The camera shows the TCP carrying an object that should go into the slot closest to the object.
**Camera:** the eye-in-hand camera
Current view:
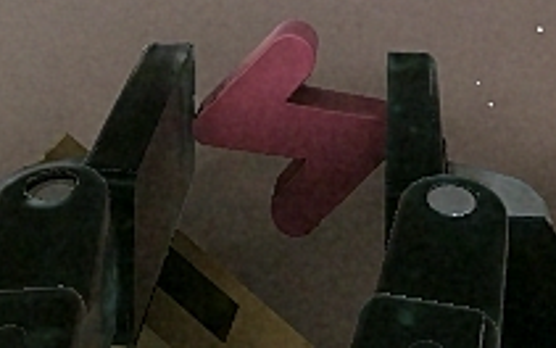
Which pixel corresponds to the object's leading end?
(242, 177)
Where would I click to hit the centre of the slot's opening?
(166, 266)
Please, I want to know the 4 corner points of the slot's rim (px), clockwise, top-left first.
(111, 194), (239, 305), (224, 344), (89, 225)
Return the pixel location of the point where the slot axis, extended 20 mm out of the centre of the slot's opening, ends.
(252, 163)
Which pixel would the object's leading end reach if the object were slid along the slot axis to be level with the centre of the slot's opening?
(186, 244)
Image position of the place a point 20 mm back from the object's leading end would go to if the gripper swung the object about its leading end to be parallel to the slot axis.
(325, 77)
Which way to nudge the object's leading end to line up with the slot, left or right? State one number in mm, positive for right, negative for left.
-0.2
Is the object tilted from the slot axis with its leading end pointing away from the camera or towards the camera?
Towards
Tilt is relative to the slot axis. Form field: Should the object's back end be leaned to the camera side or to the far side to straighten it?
The back end should be leaned 5° to the camera side.
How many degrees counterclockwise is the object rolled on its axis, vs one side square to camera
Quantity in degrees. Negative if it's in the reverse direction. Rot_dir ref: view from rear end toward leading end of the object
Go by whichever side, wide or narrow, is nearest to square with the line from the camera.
12
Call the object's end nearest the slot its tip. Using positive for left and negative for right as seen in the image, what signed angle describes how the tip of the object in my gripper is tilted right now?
5°
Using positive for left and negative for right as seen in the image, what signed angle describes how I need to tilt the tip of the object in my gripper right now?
-5°
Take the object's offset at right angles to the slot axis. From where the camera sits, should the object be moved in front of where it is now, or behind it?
in front
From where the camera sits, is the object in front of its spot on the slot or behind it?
behind
